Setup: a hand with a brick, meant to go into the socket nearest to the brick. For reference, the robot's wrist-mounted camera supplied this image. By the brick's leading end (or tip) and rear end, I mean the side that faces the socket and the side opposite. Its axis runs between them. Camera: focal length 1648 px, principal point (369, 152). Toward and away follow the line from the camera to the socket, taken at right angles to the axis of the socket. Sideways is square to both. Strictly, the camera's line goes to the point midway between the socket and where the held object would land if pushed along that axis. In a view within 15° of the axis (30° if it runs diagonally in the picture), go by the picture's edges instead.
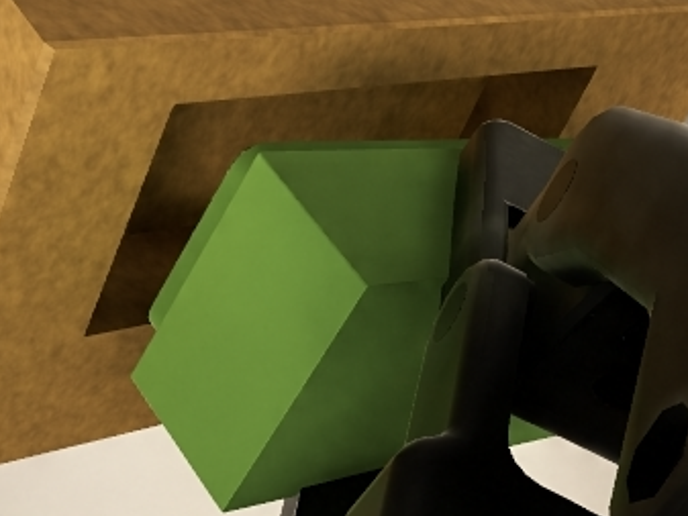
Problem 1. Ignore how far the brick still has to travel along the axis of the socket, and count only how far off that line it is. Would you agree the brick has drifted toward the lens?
No
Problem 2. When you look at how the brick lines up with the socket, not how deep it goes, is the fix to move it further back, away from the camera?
No
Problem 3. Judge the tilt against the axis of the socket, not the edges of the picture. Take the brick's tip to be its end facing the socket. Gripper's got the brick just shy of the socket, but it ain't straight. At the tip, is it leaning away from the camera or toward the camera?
Toward
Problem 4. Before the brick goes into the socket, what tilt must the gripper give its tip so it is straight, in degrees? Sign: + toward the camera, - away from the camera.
-2°
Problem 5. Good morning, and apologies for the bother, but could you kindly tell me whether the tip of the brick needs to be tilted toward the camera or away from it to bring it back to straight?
Away
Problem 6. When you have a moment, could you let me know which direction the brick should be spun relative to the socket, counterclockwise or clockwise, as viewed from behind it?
Counterclockwise
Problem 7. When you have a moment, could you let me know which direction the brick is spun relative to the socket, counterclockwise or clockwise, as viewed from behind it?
Clockwise
